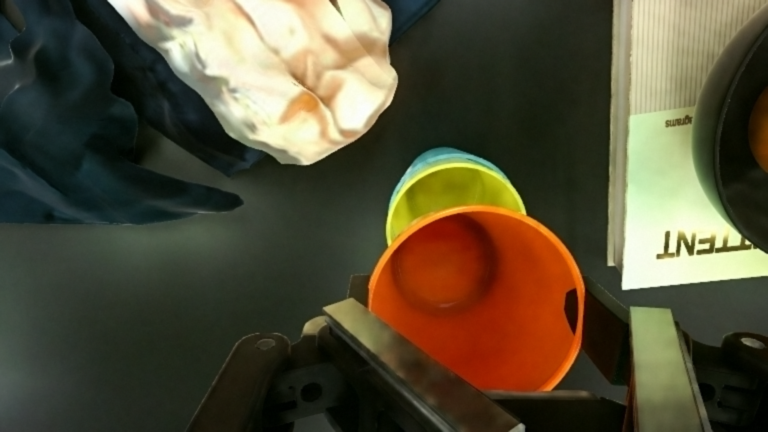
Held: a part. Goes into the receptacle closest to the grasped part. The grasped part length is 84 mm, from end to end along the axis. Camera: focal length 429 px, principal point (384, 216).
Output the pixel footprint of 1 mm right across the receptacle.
1.8

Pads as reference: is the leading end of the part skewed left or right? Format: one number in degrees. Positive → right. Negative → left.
+1

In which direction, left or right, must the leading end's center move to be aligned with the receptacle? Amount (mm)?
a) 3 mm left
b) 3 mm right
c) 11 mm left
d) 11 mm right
d

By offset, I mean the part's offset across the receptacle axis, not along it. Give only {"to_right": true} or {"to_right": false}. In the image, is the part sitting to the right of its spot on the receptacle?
{"to_right": false}

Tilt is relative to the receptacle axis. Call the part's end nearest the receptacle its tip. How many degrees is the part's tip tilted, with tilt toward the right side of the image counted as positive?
-6°

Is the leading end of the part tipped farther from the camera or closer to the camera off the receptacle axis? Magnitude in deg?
Farther, 11°

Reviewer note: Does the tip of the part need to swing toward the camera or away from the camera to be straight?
The tip needs to swing 11° toward the camera.

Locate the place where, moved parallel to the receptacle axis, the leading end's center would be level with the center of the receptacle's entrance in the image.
(441, 254)

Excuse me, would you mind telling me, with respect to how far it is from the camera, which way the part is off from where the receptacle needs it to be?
Too far from the camera

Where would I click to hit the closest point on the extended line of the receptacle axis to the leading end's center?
(458, 239)

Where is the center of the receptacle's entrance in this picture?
(456, 232)

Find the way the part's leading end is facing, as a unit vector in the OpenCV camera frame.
[0.00, -0.12, 0.99]

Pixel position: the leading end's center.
(442, 262)
